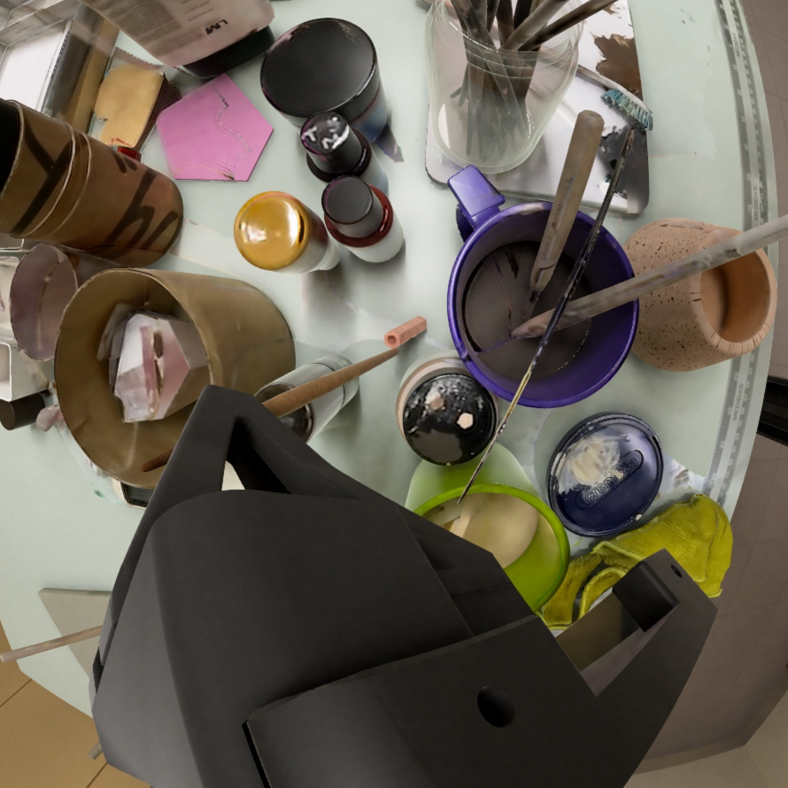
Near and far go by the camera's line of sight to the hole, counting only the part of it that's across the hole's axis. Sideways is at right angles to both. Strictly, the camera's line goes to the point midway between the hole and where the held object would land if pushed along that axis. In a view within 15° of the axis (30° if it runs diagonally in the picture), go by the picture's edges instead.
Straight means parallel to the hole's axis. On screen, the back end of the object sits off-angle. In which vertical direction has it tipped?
Up
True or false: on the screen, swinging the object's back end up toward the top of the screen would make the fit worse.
True
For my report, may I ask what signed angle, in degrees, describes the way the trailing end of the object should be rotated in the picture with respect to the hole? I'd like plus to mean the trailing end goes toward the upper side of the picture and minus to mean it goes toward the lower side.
-2.8°
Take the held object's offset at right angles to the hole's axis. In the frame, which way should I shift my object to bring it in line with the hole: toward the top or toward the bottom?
top
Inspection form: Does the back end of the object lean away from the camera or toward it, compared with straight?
The back end leans 9.0° toward the camera.
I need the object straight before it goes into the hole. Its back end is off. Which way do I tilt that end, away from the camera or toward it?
Away from the camera.
